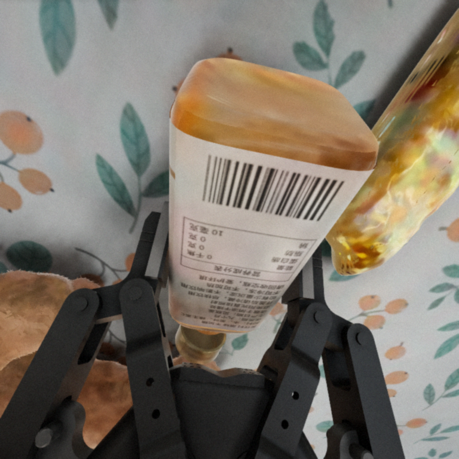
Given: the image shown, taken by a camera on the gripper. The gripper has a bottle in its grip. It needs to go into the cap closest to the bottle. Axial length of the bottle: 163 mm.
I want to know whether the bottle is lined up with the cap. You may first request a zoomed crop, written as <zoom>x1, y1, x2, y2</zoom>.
<zoom>110, 120, 370, 380</zoom>
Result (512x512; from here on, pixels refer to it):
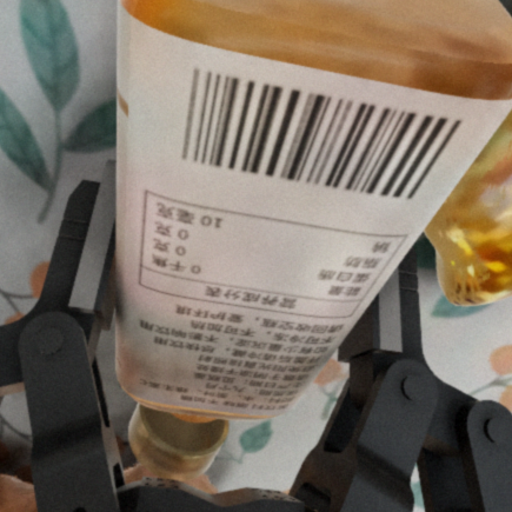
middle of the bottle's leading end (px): (198, 378)
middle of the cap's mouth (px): (185, 412)
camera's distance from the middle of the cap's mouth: 22.0 cm
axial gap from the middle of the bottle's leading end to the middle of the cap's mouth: 21.7 mm
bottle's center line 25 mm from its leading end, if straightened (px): (220, 332)
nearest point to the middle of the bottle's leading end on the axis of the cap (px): (203, 377)
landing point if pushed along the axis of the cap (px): (180, 413)
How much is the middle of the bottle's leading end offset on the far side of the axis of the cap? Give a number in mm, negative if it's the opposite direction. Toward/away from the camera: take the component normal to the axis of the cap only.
-1.9
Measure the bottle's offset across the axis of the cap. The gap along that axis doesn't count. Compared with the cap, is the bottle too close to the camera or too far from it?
Too close
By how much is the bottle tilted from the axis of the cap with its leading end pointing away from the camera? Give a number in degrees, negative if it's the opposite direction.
23
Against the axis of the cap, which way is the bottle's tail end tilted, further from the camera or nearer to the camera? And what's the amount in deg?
23° nearer
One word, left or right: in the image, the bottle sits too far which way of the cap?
left
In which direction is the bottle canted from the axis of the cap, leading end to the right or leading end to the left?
right
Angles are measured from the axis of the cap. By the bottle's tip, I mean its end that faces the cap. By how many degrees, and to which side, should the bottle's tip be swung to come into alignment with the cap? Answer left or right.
4 degrees, left
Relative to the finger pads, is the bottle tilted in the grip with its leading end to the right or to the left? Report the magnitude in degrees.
0°
